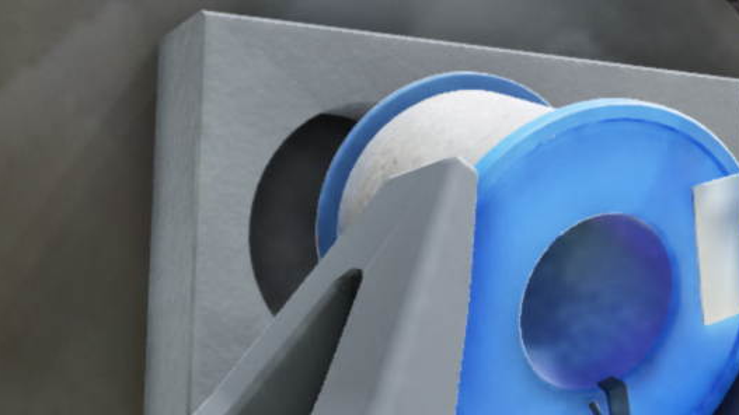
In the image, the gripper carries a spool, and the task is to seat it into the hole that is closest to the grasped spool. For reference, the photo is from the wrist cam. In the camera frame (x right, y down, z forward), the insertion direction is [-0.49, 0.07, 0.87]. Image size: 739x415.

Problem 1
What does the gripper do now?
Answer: Swing the spool's tail end 14° up in the image and 5° away from the camera, pivoting on its leading end. Shift the spool 2.9 mm down in the image and 4.1 mm away from the camera. Then slide it straight in.
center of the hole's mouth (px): x=374, y=231
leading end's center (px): x=456, y=217
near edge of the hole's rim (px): x=248, y=228
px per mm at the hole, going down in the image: 5.0
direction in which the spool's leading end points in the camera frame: [-0.39, -0.17, 0.91]

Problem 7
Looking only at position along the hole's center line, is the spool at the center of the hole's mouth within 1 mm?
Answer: no
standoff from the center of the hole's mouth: 37.3 mm
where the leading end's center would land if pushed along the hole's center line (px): x=357, y=216
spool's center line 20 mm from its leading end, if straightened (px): x=531, y=218
